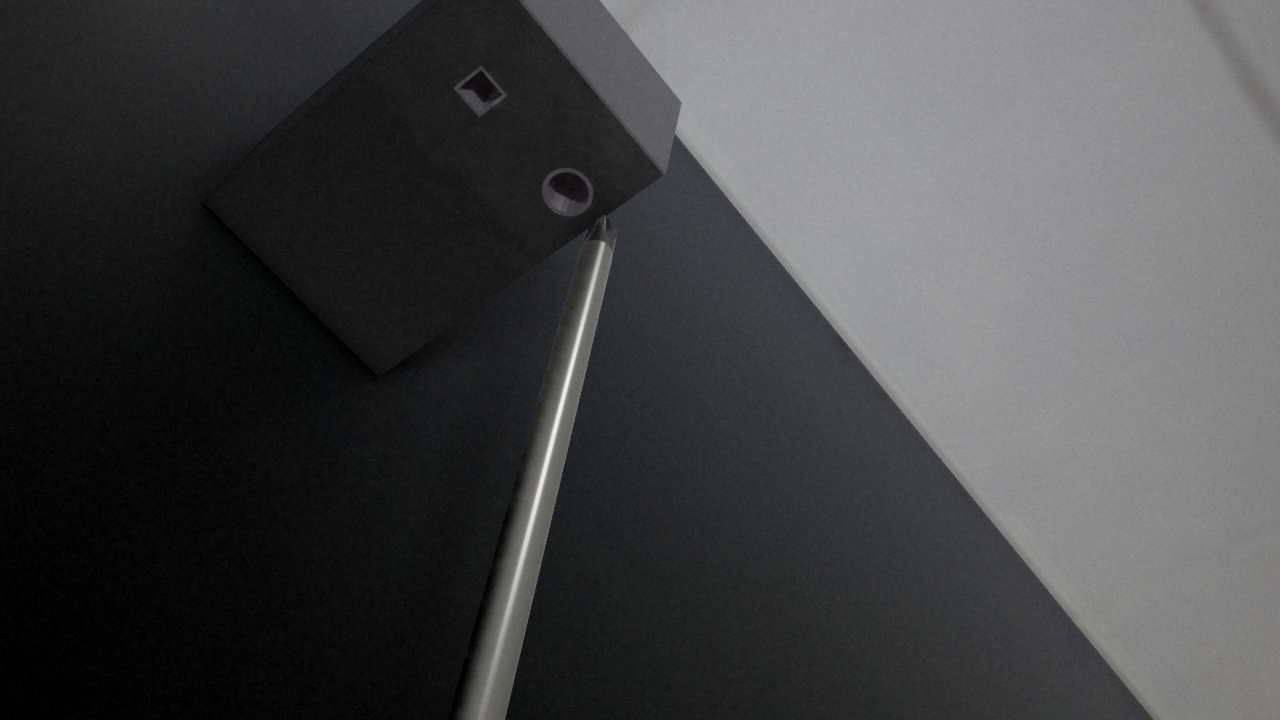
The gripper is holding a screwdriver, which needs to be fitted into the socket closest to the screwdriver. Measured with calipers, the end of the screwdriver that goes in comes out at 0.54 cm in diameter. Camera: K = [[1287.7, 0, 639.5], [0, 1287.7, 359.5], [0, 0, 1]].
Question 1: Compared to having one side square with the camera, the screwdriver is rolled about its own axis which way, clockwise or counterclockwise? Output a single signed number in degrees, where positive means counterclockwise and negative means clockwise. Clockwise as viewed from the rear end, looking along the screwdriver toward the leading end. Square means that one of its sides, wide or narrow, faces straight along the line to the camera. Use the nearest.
-29

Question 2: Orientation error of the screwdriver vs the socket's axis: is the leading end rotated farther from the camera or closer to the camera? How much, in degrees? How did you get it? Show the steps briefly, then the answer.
If it were straight, the screwdriver would be seen about 26° from end-on
It's seen about 27° from end-on
Its rear end leans 27 - 26 = 1° farther from the camera, so its leading end points closer to the camera
Final answer: 1° closer

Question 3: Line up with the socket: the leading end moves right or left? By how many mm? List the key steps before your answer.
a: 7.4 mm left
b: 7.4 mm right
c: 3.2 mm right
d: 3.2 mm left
Leading end at [605, 218], socket at [567, 192]
Gap along the axis ≈ 1.5 mm
Pushed straight in, it lands at [606, 214]
Its miss has a component of 43.9 px right
Scale that way ≈ 5.92 px/mm
Offset = 43.9 / 5.92 = 7.4 mm
Final answer: a

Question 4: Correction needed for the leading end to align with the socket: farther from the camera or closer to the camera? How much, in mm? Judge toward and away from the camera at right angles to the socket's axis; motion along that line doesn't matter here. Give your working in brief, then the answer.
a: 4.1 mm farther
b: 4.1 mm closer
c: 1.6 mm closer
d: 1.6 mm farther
Leading end at [605, 218], socket at [567, 192]
Gap along the axis ≈ 1.5 mm
Pushed straight in, it lands at [606, 214]
Its miss has a component of 8.5 px farther from the camera
Scale that way ≈ 5.35 px/mm
Offset = 8.5 / 5.35 = 1.6 mm
Final answer: c

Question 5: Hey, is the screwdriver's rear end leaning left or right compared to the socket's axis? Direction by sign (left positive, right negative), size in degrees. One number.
-1

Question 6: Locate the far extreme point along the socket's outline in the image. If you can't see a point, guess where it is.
[561, 210]

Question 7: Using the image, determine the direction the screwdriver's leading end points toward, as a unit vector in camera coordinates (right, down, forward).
[0.09, -0.54, 0.84]

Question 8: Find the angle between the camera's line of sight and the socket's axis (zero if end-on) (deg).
26

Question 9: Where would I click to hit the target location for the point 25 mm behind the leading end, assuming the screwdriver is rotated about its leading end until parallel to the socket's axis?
[584, 287]
